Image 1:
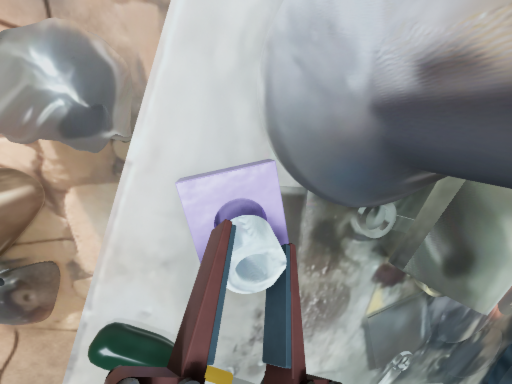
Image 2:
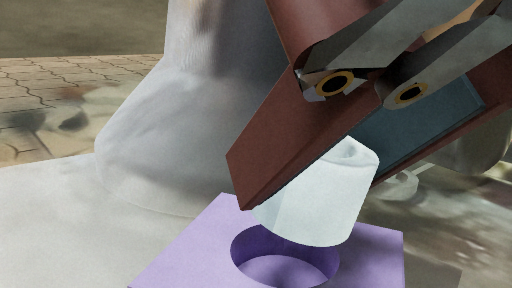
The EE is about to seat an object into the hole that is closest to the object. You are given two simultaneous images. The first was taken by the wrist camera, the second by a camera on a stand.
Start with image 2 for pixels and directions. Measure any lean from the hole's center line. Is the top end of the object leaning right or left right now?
Right
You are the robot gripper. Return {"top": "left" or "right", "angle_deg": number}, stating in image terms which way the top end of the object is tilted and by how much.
{"top": "right", "angle_deg": 11}
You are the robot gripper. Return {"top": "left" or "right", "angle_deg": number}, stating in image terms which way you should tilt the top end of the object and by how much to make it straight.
{"top": "left", "angle_deg": 11}
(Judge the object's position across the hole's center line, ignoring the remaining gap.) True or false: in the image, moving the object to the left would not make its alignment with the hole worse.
True
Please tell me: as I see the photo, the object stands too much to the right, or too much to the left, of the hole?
Too much to the right
